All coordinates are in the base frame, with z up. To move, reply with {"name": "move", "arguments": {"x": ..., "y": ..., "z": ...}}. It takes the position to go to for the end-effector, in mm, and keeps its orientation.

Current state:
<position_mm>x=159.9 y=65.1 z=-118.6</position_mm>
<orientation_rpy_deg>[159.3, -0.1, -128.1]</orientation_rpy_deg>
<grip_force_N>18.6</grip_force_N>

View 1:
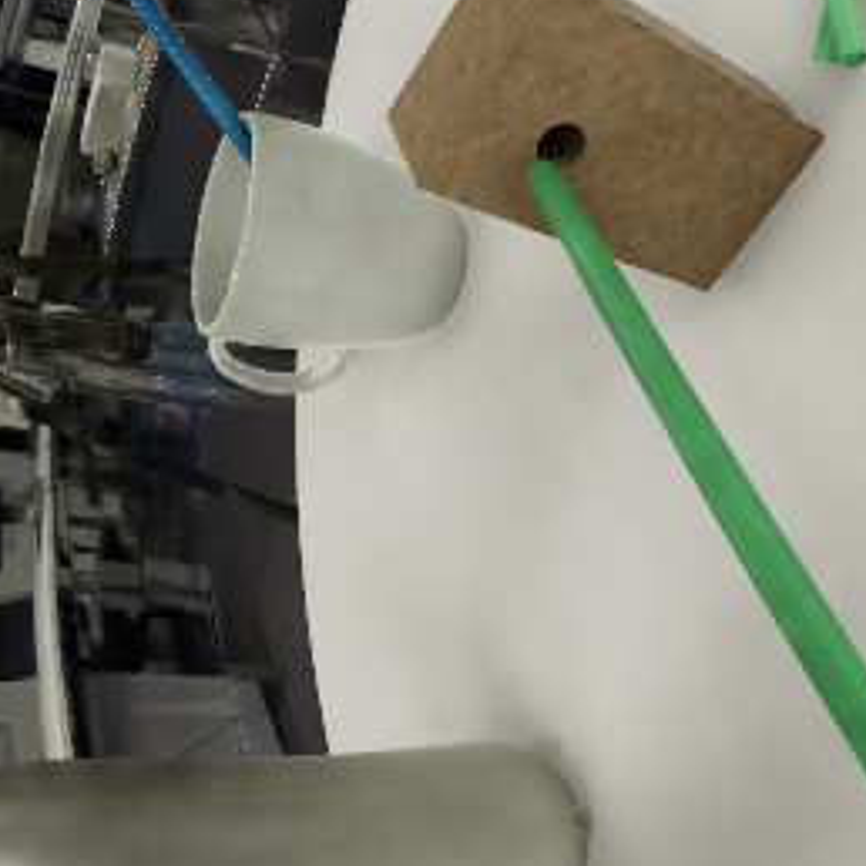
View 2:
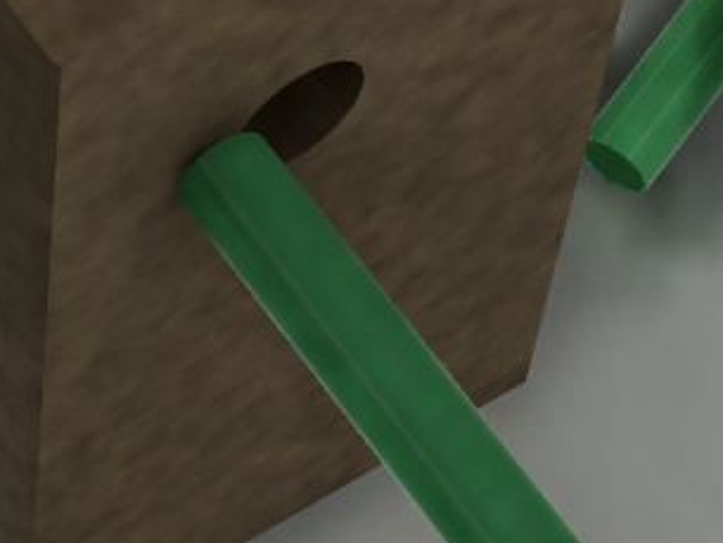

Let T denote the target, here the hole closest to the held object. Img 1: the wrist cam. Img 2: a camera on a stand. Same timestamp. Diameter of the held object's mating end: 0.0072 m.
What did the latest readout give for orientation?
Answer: [159.3, -0.1, -128.1]
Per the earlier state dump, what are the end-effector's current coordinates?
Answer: x=159.9 y=65.1 z=-118.6
